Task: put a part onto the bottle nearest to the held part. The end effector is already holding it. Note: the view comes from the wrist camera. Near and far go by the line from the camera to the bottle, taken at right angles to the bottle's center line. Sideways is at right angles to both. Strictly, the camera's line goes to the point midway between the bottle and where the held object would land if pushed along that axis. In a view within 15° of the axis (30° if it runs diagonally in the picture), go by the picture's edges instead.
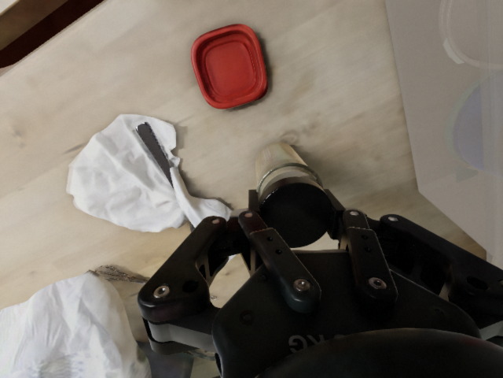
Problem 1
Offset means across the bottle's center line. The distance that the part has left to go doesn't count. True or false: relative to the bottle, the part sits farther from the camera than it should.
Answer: True
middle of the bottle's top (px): [291, 201]
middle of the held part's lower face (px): [292, 209]
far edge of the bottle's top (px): [301, 226]
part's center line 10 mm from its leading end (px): [295, 217]
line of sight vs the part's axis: 31°
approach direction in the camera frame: [-0.01, -0.39, 0.92]
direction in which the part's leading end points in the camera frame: [-0.01, -0.40, 0.92]
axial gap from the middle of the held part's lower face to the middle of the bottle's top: 4 mm
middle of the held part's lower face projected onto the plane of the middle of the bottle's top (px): [291, 207]
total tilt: 1°
